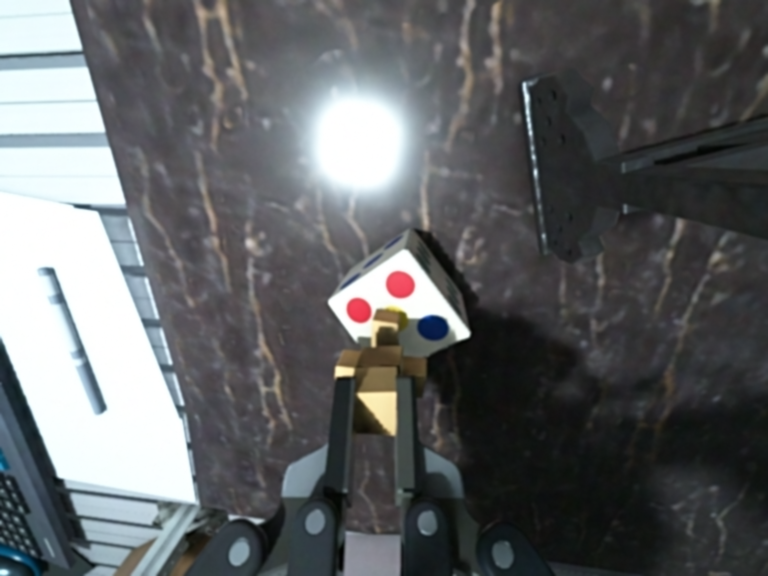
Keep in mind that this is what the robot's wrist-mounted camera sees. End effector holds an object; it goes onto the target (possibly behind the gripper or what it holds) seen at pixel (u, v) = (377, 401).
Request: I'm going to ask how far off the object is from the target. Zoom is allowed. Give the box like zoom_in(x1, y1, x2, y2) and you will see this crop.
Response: zoom_in(280, 300, 490, 510)
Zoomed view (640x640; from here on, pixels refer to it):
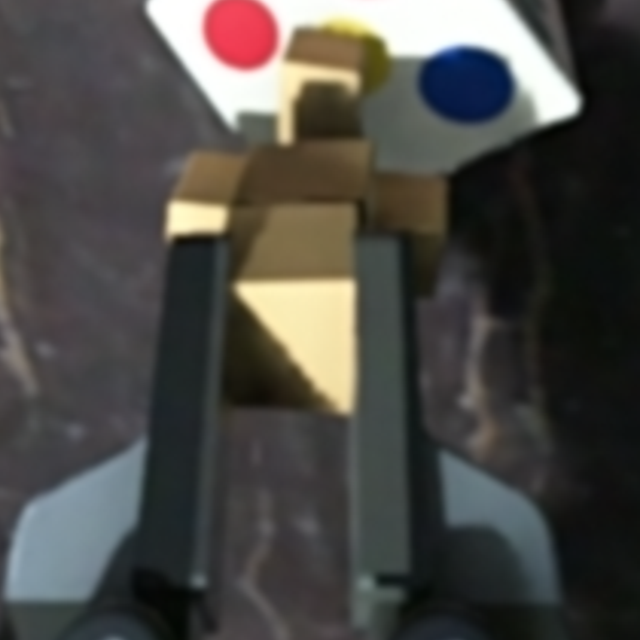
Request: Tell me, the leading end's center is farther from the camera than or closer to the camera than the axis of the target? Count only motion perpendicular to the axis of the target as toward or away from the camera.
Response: closer
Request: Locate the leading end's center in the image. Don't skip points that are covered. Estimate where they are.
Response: (291, 266)
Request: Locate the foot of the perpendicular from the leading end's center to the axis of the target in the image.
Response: (295, 321)
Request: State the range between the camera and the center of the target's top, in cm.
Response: 14.5 cm
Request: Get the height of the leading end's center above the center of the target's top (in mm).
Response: 2 mm
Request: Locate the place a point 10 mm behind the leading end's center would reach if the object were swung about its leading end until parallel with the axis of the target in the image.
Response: (279, 319)
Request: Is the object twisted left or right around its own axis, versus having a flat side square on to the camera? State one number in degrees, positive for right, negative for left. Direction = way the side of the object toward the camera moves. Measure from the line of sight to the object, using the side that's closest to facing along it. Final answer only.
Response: -5
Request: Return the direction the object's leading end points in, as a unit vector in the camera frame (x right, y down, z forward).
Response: [0.01, -0.41, 0.91]
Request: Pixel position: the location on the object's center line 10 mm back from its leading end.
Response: (289, 322)
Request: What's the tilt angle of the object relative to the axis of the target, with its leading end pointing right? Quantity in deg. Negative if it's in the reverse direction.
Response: -7
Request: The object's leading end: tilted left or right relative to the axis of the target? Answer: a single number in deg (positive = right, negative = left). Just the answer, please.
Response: -7
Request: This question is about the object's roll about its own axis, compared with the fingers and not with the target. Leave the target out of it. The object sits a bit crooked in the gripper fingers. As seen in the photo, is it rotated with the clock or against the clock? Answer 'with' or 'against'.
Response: against
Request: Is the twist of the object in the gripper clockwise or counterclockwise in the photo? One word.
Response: counterclockwise
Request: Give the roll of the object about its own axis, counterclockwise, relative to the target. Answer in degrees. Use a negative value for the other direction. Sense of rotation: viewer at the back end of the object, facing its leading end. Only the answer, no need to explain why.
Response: 2
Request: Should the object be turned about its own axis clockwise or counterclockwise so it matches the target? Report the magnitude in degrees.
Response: clockwise, 2 deg
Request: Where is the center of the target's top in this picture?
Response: (298, 308)
